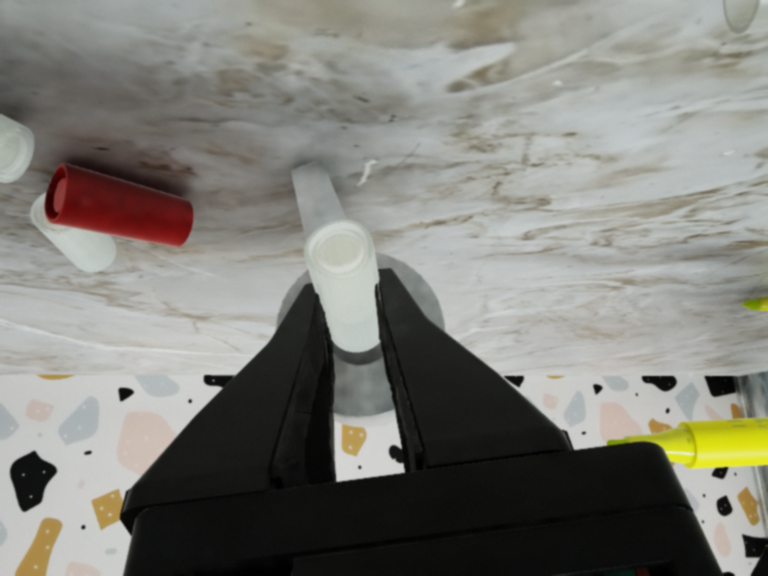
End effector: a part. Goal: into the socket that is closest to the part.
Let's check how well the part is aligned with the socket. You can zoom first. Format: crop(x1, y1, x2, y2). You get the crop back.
crop(240, 180, 460, 400)
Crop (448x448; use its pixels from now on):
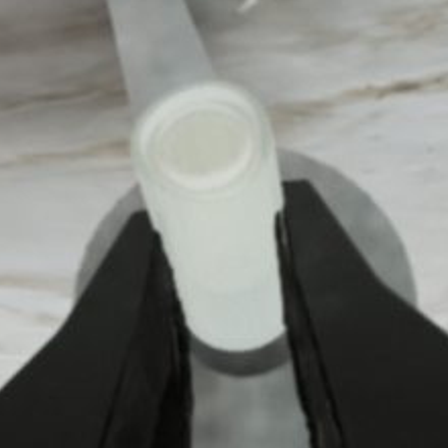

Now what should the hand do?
Swing the part's back end 3.4° right and 14.1° down in the image, pivoting on its leading end. Then slide it straight in.

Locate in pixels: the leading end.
[239, 296]

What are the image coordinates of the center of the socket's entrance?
[244, 308]

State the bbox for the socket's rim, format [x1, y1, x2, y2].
[175, 242, 312, 376]

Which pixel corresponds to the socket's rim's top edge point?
[244, 241]

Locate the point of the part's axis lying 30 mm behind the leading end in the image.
[209, 170]

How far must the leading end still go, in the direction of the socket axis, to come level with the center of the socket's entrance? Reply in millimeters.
Unclear from nearly end-on: roughly 3 to 22 mm. A look from the side would help.

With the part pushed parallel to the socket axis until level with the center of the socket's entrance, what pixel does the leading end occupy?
[242, 309]

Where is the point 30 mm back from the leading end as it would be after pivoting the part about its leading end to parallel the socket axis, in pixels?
[224, 234]

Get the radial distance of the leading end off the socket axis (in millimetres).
0.3 mm
